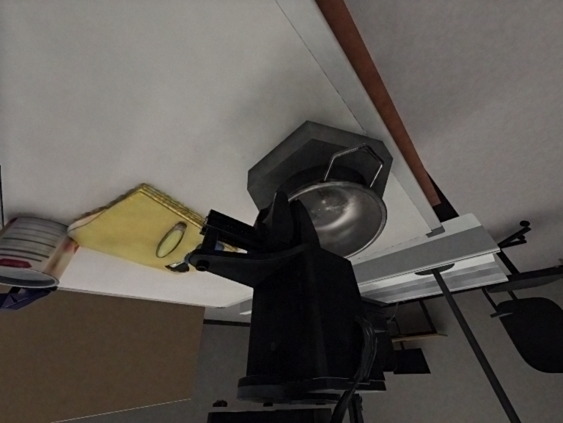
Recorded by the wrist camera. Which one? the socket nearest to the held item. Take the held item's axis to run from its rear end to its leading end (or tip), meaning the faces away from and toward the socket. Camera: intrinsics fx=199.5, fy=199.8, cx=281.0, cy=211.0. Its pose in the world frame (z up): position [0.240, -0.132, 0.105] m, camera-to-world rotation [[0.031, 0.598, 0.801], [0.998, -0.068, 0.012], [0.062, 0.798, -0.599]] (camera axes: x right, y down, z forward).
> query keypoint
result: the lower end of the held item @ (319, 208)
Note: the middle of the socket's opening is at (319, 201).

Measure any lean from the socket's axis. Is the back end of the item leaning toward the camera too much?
Yes
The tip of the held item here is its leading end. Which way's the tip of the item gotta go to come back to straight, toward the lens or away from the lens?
Toward
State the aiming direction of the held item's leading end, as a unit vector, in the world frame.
[0.19, 0.00, -0.98]
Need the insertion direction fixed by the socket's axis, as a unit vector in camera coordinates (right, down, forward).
[-0.06, -0.80, 0.60]
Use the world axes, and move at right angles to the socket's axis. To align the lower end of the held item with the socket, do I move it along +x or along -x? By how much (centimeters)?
-x, 0.52 cm
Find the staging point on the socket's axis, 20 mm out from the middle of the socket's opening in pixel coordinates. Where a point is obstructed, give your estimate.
(323, 218)
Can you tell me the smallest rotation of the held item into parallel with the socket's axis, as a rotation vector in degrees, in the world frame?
[0, 11, 0]
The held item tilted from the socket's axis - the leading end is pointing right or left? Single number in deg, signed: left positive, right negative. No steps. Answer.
3
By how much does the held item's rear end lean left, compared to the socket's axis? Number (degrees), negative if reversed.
-3
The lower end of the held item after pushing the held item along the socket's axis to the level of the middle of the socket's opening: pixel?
(318, 204)
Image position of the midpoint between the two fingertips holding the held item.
(282, 204)
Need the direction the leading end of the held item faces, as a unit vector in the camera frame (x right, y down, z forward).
[-0.05, -0.67, 0.74]
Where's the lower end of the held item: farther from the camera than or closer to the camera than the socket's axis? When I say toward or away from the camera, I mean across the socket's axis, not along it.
farther
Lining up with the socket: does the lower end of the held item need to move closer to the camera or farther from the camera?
closer
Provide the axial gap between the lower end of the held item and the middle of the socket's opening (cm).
0.47 cm
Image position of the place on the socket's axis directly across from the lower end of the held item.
(320, 205)
